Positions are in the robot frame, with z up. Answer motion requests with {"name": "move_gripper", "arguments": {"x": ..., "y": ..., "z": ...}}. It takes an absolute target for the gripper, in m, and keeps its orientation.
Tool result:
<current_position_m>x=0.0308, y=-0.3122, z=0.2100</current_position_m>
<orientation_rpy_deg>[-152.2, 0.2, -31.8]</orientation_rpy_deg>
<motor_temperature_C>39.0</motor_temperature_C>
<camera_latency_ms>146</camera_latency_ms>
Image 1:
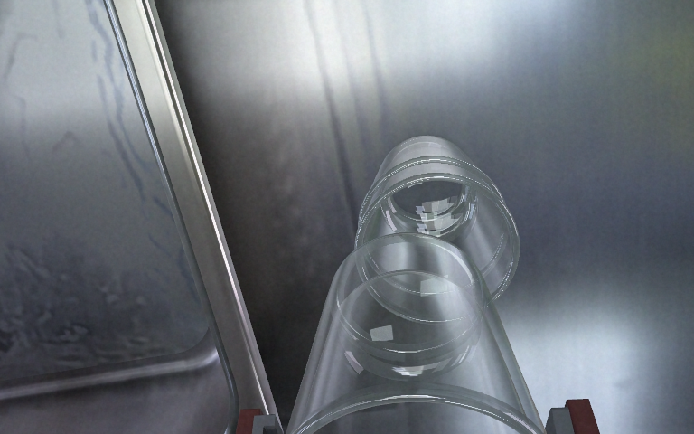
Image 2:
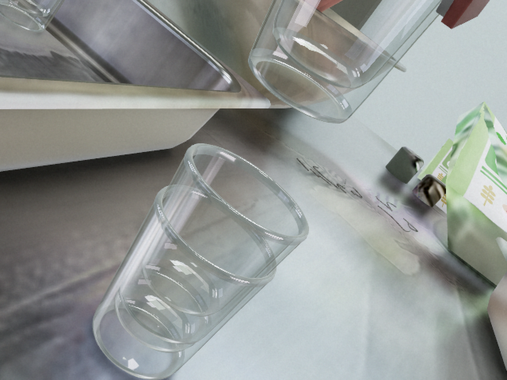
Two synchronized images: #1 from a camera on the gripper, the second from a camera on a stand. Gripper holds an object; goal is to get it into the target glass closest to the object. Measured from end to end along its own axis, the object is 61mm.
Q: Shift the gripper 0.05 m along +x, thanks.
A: {"name": "move_gripper", "arguments": {"x": 0.0808, "y": -0.3122, "z": 0.2100}}
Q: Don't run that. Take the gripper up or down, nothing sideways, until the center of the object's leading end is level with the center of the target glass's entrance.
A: {"name": "move_gripper", "arguments": {"x": 0.0308, "y": -0.3122, "z": 0.1736}}
